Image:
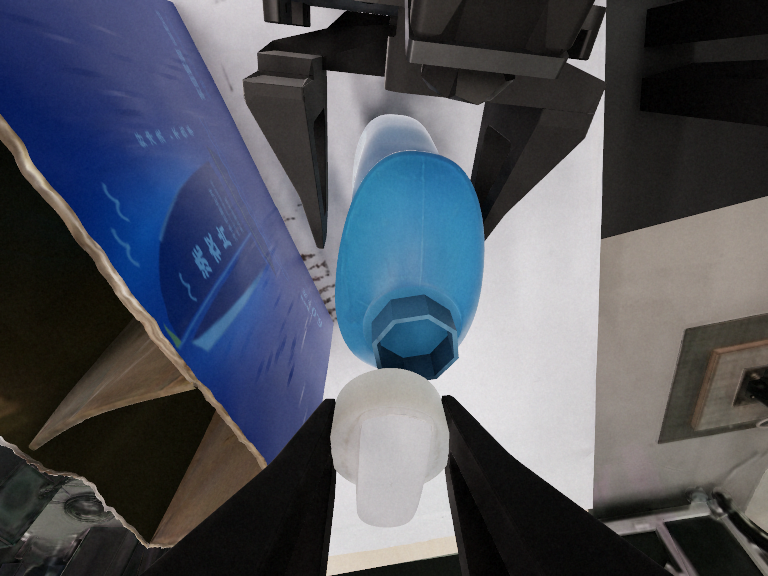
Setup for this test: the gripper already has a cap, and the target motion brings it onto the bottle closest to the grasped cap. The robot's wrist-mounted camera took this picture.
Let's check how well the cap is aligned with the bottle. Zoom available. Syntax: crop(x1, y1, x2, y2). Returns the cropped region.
crop(260, 280, 520, 540)
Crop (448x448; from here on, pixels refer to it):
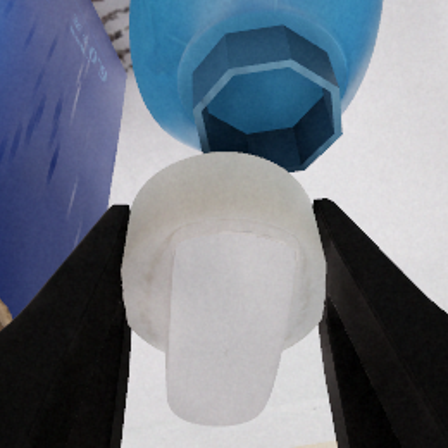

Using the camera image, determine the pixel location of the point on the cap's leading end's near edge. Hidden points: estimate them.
[211, 151]

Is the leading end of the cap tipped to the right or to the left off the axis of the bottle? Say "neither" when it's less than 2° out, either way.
neither

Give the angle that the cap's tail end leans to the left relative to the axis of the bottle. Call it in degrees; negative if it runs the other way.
0

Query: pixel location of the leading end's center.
[221, 225]

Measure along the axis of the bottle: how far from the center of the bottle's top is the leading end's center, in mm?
9.0 mm

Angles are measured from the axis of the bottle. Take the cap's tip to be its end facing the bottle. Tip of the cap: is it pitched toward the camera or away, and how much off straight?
Away, 4°

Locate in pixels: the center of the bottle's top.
[269, 122]

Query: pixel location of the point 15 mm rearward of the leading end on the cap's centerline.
[224, 300]

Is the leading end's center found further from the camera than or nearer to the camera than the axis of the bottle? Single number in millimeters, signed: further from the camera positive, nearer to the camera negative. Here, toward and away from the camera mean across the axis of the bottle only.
13.8

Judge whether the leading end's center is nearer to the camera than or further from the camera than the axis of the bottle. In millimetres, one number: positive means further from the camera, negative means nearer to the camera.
13.8

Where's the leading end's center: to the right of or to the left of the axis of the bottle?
Left

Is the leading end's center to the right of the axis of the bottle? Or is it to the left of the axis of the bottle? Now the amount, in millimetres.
Left, 10.0 mm

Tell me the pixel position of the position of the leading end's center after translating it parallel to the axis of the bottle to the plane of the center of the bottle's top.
[219, 186]

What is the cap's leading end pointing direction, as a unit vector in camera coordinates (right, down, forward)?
[-0.02, -0.44, 0.90]
